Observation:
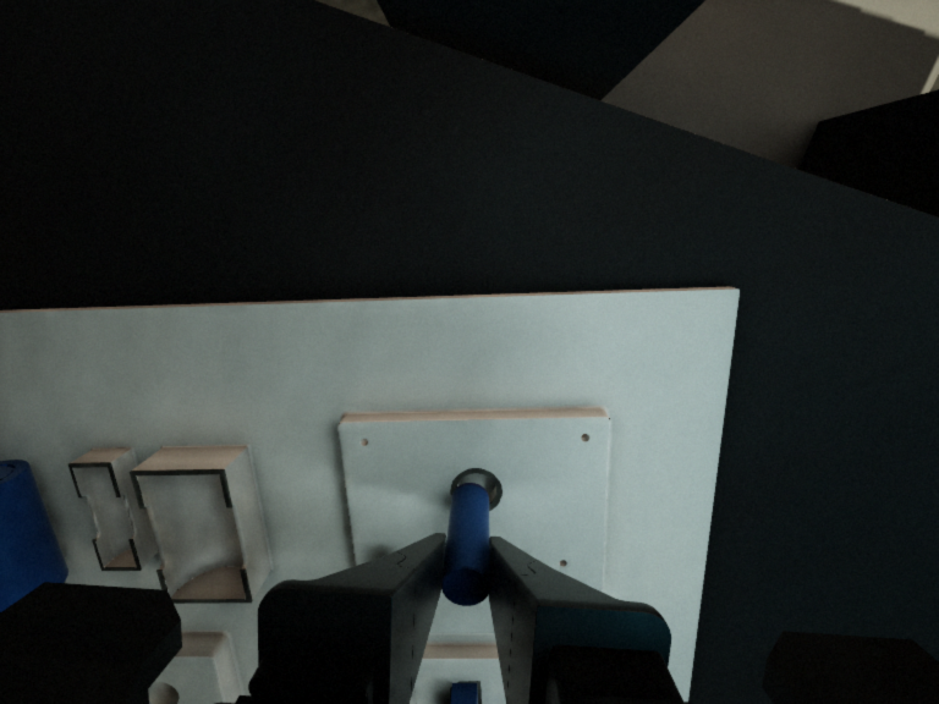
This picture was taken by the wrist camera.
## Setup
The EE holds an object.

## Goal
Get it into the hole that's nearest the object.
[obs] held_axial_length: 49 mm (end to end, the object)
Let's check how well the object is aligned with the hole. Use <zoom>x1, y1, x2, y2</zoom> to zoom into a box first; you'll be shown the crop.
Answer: <zoom>370, 430, 540, 600</zoom>
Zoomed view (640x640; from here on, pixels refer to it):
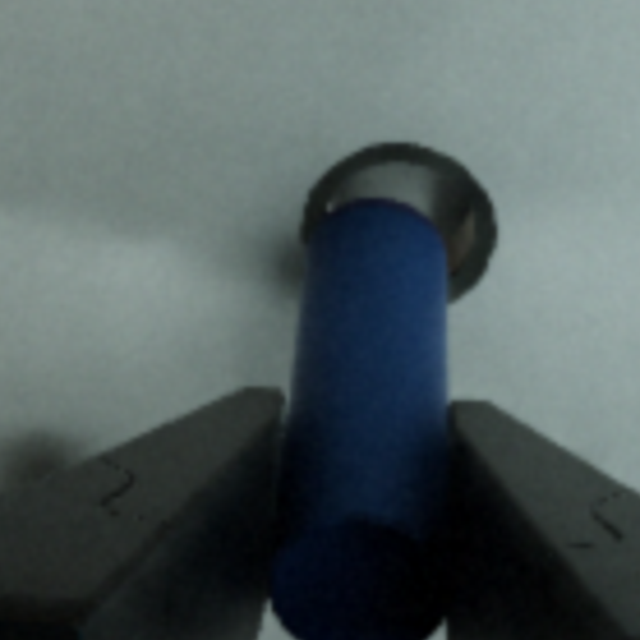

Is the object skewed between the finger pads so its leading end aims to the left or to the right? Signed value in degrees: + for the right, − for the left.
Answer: 0

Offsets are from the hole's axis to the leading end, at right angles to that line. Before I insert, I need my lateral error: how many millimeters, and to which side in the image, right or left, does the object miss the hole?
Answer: 2 mm, left

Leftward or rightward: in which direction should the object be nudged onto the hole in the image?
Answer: Rightward

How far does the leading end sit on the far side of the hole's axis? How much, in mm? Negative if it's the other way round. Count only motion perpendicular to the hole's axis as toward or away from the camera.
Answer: 3
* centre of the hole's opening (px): [398, 230]
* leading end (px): [375, 257]
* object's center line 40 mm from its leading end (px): [362, 514]
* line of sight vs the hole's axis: 33 deg
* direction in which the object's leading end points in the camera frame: [0.03, -0.29, 0.96]

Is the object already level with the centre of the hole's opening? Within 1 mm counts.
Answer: yes
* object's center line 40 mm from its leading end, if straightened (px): [361, 513]
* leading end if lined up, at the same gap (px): [398, 231]
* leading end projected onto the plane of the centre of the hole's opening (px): [375, 255]
